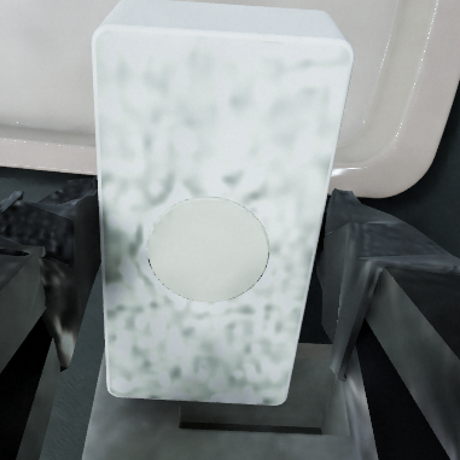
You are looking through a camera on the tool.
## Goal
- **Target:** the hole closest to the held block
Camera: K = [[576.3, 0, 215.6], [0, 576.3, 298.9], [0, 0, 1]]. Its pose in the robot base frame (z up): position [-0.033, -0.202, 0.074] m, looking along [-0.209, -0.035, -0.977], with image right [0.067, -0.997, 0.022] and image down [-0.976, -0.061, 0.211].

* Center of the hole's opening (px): [265, 392]
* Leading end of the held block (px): [198, 367]
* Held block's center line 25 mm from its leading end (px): [204, 273]
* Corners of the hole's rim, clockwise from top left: [182, 352], [342, 360], [359, 436], [177, 428]
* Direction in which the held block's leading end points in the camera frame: [-0.06, 0.80, 0.60]
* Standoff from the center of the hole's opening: 2.7 mm
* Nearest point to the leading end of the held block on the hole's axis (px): [267, 383]
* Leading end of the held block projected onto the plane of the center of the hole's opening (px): [198, 376]
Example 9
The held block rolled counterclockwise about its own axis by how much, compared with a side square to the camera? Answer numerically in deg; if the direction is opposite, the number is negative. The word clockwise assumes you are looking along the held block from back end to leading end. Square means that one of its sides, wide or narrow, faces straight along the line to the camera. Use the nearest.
0.0
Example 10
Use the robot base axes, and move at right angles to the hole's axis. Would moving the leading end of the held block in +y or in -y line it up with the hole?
-y
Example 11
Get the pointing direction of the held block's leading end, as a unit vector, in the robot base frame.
[-0.91, -0.01, -0.41]
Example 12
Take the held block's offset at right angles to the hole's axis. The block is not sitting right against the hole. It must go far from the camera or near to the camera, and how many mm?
Near to the camera, by 1.8 mm.
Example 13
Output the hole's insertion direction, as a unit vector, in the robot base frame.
[-0.88, 0.00, -0.48]
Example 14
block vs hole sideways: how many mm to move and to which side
15.3 mm, right
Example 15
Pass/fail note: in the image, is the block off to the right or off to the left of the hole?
Off to the left
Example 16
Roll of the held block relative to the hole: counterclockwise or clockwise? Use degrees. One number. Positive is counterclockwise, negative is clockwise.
-1.2
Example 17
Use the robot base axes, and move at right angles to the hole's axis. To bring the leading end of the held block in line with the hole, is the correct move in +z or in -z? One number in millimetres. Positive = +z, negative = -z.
+3.0
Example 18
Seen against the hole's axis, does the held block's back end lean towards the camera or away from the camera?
Away
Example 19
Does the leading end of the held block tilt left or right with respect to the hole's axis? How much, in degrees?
1.0° right
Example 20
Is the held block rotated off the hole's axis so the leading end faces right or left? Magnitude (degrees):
1.0° right
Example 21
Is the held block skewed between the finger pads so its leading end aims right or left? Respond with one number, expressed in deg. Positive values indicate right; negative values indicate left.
+0.6
